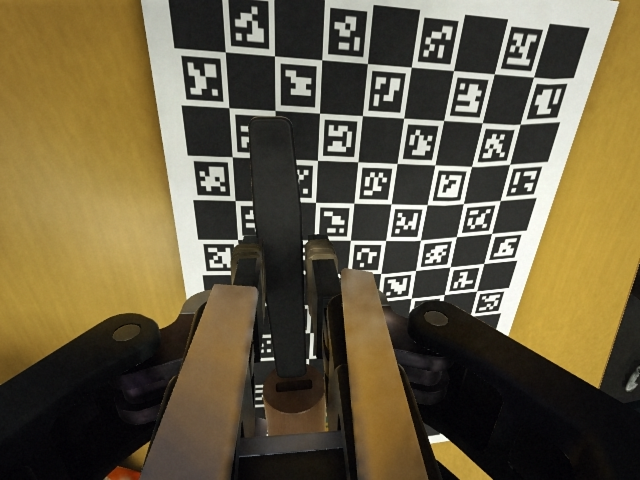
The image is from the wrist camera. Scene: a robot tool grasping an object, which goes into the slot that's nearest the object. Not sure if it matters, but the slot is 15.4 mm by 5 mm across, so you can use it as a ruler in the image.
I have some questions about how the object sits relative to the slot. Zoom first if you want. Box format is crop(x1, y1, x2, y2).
crop(200, 280, 330, 410)
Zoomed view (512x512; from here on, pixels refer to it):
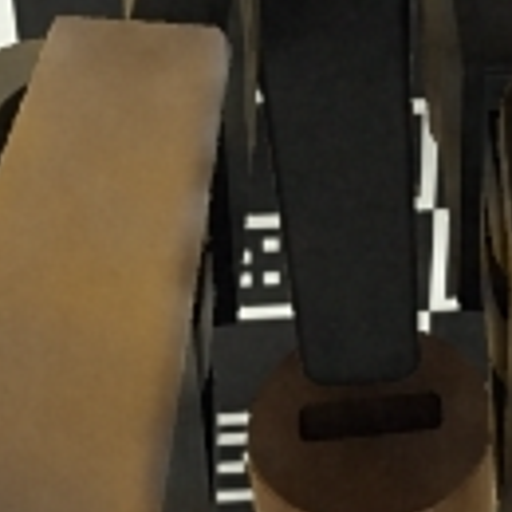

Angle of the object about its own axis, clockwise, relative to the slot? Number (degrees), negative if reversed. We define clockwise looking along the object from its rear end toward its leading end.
0.5

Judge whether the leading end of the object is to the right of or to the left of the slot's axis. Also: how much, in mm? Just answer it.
Left, 0.4 mm

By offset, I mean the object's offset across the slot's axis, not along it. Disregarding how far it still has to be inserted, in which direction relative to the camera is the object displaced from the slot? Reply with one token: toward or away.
away

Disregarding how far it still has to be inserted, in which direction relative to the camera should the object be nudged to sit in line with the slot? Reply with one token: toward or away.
toward
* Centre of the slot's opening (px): (370, 416)
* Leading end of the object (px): (363, 375)
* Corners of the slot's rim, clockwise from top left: (298, 404), (440, 390), (444, 428), (298, 443)
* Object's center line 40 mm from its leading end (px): (338, 71)
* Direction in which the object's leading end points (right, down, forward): [0.02, 0.89, 0.46]

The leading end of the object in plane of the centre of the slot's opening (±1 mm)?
No
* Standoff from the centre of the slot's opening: 3.1 mm
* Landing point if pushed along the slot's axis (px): (365, 396)
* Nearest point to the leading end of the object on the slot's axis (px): (369, 395)
